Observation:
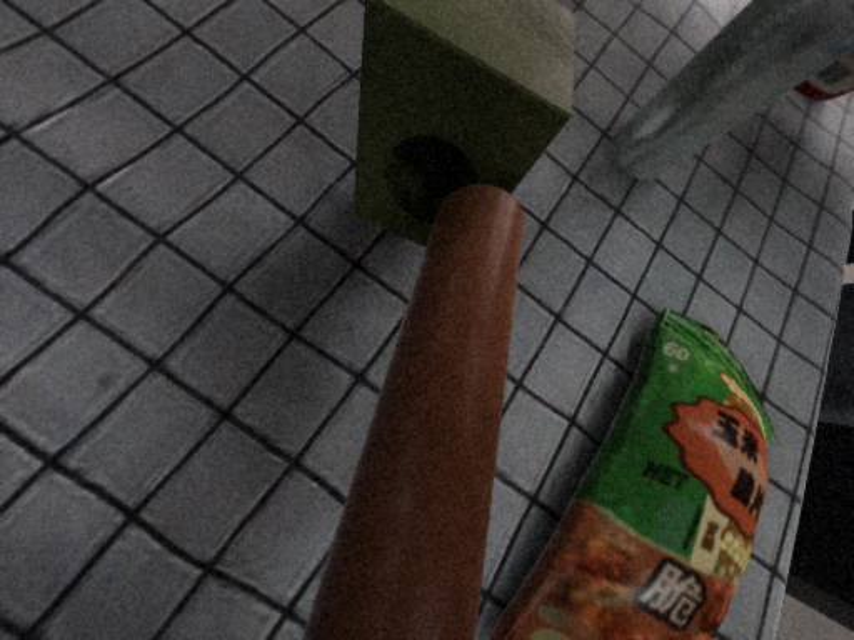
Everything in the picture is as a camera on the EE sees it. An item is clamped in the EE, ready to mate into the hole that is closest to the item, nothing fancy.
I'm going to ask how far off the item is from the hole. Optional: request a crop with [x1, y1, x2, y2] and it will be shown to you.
[210, 20, 710, 520]
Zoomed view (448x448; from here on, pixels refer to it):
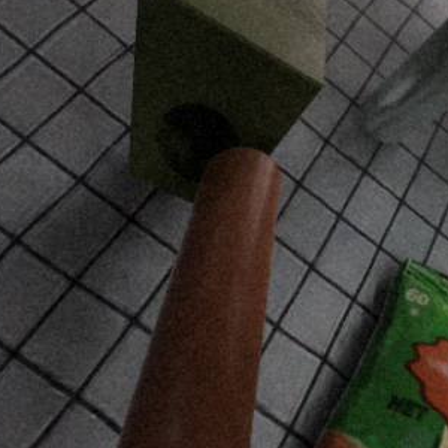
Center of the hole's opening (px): (197, 149)
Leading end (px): (240, 180)
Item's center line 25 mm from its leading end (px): (227, 241)
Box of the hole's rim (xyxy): [156, 103, 239, 182]
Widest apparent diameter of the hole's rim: 89 px
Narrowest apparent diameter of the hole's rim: 74 px
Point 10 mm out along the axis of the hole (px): (189, 169)
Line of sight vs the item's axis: 43°
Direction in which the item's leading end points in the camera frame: [0.24, -0.88, 0.41]
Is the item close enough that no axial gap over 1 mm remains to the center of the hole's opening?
No
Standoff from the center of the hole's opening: 8 mm
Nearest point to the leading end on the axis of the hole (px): (191, 164)
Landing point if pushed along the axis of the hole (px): (244, 165)
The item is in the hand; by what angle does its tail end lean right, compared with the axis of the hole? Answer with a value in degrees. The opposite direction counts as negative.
0
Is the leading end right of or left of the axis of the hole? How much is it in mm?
17 mm right
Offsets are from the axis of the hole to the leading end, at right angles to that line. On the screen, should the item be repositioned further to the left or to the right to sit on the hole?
It should be repositioned further to the left.
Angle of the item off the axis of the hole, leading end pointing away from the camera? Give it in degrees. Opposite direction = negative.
0
